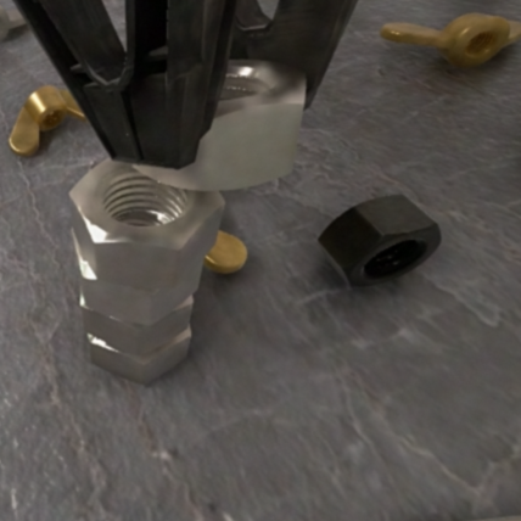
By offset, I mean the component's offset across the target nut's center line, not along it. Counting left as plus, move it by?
10 mm

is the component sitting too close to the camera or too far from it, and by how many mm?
too far from the camera, 5 mm

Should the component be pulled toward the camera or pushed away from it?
pulled

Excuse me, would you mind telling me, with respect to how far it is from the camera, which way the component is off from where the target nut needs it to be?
Too far from the camera

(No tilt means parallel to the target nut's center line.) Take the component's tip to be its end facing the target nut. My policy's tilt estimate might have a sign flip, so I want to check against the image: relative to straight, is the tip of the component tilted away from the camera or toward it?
The tip is tilted toward the camera.

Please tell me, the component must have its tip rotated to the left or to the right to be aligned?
To the left.

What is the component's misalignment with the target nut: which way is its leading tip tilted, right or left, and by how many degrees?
Right, 5 degrees

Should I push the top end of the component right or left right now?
Right
